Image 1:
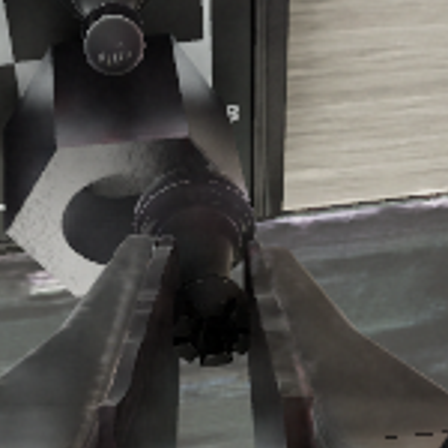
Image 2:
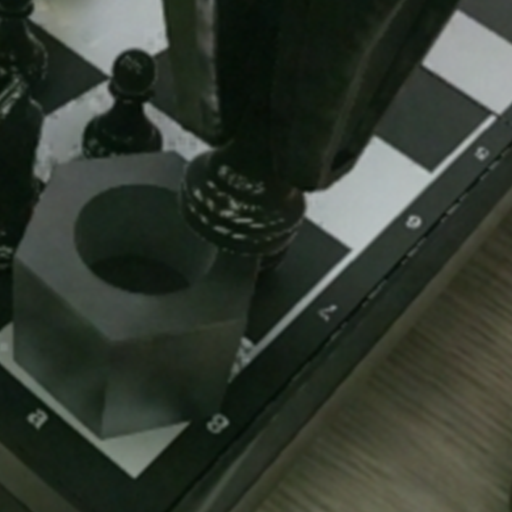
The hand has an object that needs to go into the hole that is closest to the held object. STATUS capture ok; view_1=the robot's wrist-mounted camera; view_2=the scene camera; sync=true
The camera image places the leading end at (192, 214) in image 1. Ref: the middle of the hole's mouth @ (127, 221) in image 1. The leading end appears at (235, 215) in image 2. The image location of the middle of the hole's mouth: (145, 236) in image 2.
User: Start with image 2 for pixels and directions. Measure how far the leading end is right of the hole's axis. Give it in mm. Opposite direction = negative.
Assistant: 11.9

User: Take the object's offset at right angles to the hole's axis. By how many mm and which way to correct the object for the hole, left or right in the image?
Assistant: 11.9 mm left

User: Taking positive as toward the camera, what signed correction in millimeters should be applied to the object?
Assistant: +1.3 mm

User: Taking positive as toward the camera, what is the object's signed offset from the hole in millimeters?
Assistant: -1.3 mm

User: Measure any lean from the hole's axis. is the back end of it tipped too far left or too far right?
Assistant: right

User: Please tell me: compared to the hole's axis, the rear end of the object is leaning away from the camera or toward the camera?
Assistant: away

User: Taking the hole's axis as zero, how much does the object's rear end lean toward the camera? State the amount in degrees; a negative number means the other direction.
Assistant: -10
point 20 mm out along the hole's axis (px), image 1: (140, 321)
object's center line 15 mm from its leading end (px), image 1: (203, 277)
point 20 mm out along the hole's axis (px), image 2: (165, 132)
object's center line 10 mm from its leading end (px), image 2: (257, 158)
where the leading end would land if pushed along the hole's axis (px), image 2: (226, 248)
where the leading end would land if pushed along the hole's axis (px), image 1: (186, 181)
